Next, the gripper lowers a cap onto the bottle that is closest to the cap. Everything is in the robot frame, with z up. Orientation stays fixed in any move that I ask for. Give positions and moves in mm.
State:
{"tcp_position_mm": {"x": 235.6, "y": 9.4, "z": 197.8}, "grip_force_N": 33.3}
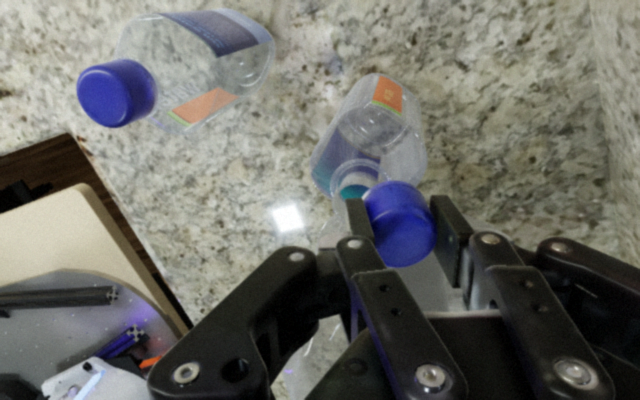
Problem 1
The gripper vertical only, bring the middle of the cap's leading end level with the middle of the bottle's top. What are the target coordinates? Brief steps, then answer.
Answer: Now at {"x": 235.6, "y": 9.4, "z": 197.8}
Move by {"x": 0.0, "y": 0.0, "z": -14.6}
x: 235.6 + 0.0 = 235.6
y: 9.4 + 0.0 = 9.4
z: 197.8 - 14.6 = 183.2
Answer: {"x": 235.6, "y": 9.4, "z": 183.2}
